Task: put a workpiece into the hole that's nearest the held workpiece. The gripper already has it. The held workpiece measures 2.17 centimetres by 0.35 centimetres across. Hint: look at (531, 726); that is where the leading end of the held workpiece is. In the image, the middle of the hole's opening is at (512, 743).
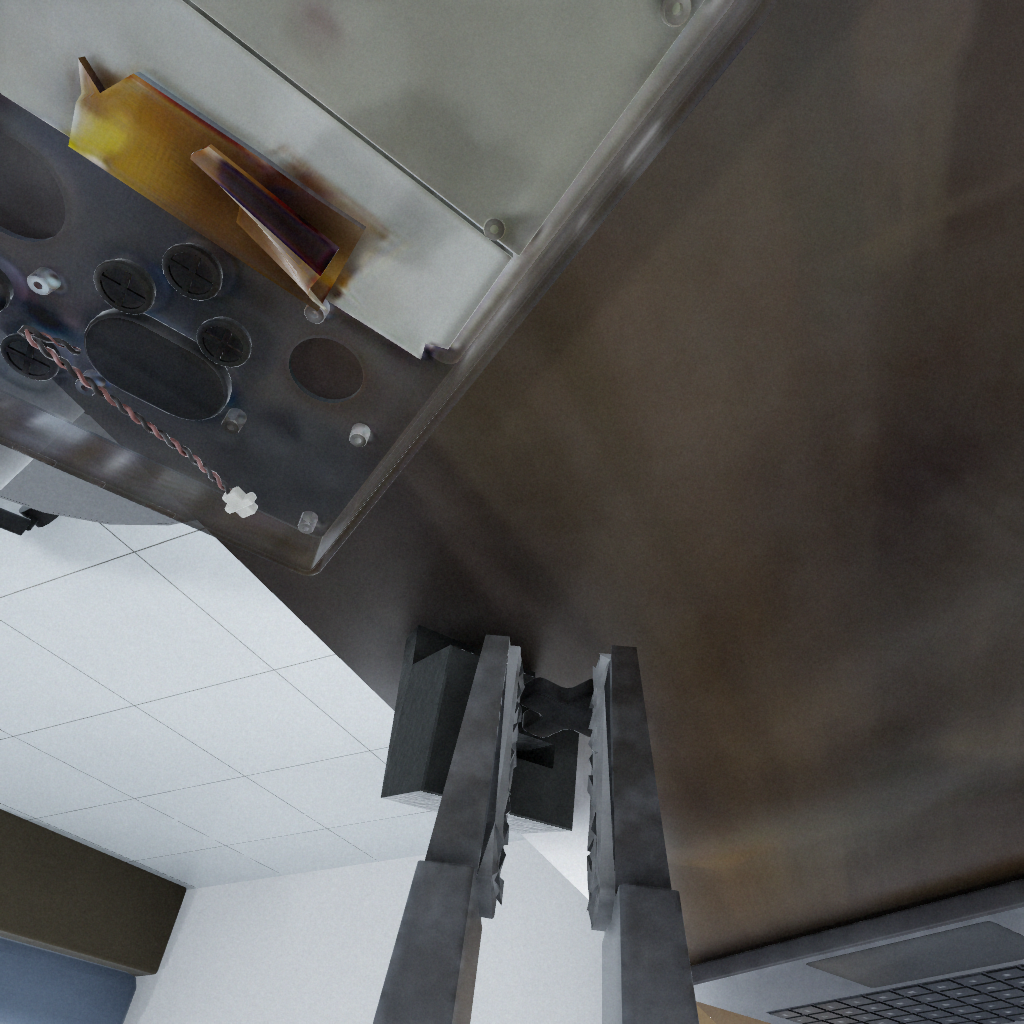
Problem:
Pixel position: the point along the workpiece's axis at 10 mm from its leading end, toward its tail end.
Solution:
(564, 710)

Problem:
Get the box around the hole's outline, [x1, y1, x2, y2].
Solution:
[464, 716, 555, 769]

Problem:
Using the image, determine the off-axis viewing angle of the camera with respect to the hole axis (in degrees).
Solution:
35

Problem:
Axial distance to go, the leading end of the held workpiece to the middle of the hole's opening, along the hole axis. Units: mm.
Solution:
9 mm

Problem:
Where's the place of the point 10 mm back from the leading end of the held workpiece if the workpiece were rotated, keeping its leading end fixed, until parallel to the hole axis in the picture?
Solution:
(560, 718)

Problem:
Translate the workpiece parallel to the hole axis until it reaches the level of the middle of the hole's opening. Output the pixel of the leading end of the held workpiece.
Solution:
(506, 733)

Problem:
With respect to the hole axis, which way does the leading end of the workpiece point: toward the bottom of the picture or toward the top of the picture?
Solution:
Down

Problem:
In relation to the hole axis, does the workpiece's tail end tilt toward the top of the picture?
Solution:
Yes

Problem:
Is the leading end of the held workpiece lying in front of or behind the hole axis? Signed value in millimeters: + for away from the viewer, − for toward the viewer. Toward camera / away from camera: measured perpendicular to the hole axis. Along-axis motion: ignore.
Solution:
-1

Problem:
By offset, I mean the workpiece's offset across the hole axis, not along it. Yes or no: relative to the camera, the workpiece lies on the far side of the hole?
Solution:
No

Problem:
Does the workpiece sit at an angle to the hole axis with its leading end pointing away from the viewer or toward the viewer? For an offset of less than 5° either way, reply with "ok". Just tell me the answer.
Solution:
Toward
